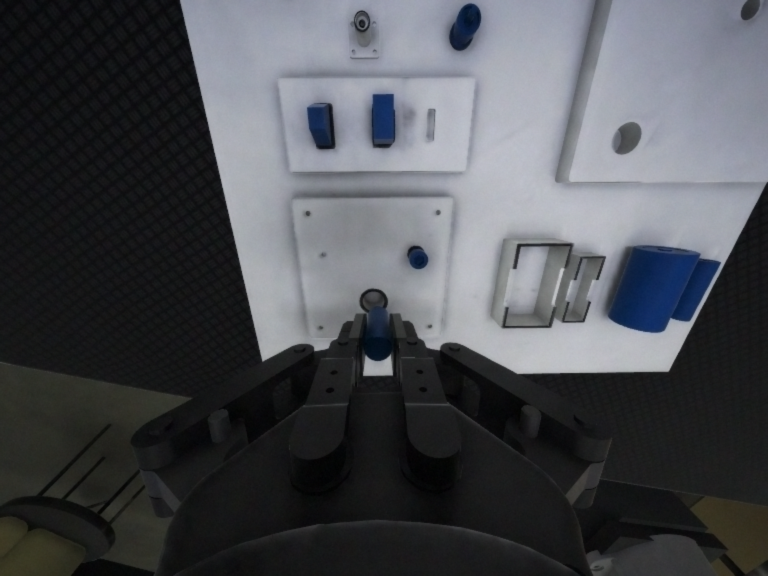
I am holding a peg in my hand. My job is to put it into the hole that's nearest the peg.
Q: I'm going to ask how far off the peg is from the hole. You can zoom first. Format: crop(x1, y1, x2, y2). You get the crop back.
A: crop(310, 260, 430, 380)
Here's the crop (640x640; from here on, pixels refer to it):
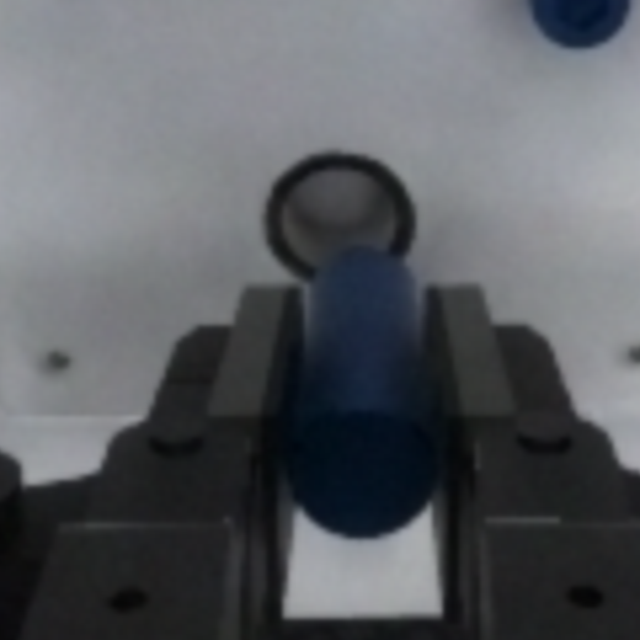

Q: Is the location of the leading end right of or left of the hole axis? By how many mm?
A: right, 4.1 mm

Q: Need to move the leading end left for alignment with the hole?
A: yes

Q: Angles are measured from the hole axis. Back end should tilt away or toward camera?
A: away

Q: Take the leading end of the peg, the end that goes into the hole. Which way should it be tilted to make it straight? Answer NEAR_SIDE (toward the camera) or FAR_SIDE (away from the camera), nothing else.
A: NEAR_SIDE

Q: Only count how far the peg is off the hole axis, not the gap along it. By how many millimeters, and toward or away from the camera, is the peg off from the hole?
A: 5.3 mm away from the camera.
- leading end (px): x=364, y=298
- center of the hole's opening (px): x=339, y=222
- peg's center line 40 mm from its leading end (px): x=363, y=433
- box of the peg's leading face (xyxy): [308, 246, 419, 350]
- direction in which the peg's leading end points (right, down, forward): [-0.02, -0.26, 0.97]
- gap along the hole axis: 13.8 mm
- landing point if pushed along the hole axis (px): x=365, y=255
